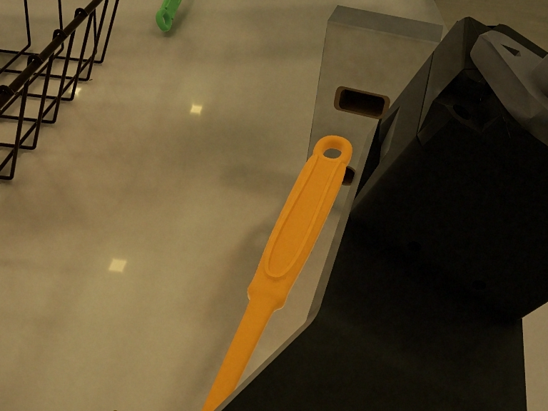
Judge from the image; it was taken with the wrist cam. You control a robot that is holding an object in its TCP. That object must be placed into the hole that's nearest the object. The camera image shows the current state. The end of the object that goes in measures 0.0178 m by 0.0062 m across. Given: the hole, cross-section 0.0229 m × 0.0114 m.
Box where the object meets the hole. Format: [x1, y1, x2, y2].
[260, 50, 440, 230]
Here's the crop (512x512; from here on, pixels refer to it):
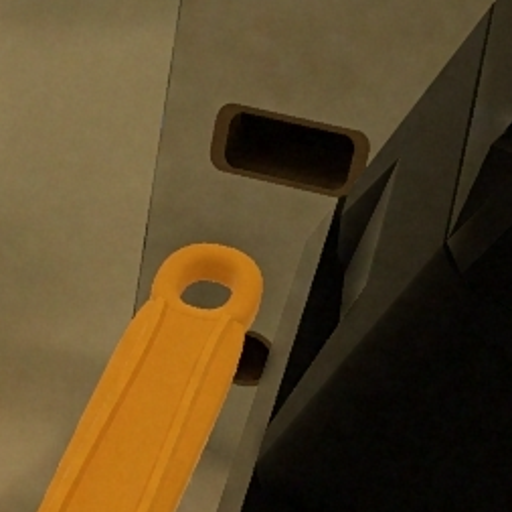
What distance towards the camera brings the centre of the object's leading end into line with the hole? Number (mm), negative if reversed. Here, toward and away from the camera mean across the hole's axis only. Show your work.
Leading end at [223, 257], hole at [288, 151]
Gap along the axis ≈ 24.8 mm
Pushed straight in, it lands at [251, 188]
Its miss has a component of 47.5 px farther from the camera
Scale that way ≈ 4.87 px/mm
Offset = 47.5 / 4.87 = 9.8 mm
So: 9.8
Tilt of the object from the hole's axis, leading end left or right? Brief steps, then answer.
Leading end at [223, 257]
50 mm back along its center line: [141, 435]
If it were straight, that would be at [153, 429]
The difference has a component of 10.0 px left
At about 6.7 px/mm, that's 10.0 / 6.7 = 1.5 mm
Its back end leans asin(1.5 / 50) = 2° that way, so its leading end points right
So: Right
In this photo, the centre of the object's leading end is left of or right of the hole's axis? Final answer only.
Left
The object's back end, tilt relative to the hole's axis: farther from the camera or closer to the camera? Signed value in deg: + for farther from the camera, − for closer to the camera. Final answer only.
2
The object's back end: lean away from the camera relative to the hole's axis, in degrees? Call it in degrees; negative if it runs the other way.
2
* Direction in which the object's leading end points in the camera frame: [0.33, -0.62, 0.71]
